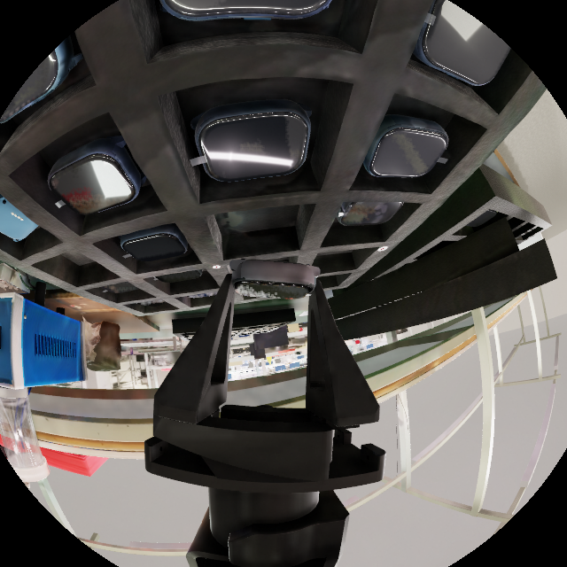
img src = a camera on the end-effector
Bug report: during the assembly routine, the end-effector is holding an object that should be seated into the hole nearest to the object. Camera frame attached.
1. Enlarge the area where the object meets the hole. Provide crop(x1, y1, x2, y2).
crop(180, 130, 390, 340)
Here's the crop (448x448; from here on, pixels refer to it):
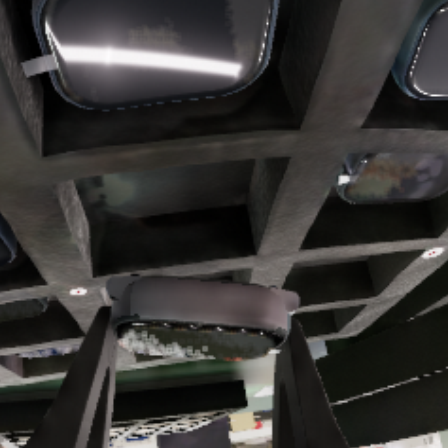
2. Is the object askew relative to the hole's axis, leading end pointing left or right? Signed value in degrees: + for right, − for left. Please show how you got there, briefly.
Leading end at (200, 294)
10 mm back along its center line: (198, 330)
If it were straight, that would be at (205, 329)
The difference has a component of 7.6 px left
At about 3.76 px/mm, that's 7.6 / 3.76 = 2.0 mm
Its tail end leans asin(2.0 / 10) = 12° that way, so its leading end points right
Answer: 12
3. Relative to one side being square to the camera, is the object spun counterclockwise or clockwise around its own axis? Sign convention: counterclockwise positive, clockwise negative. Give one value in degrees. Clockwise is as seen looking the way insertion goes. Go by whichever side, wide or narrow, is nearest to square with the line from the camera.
-5
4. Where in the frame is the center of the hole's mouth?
(173, 225)
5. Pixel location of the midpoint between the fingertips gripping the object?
(198, 320)
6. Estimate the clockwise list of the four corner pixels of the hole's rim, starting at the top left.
(49, 182), (291, 155), (256, 256), (91, 277)
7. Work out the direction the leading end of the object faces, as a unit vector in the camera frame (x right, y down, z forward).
[0.04, -0.96, 0.27]
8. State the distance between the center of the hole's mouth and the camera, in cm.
14.0 cm
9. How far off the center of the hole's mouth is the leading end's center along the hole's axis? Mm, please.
22.4 mm
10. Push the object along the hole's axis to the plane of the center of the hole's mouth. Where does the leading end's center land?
(188, 222)
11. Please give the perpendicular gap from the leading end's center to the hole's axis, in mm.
4.4 mm
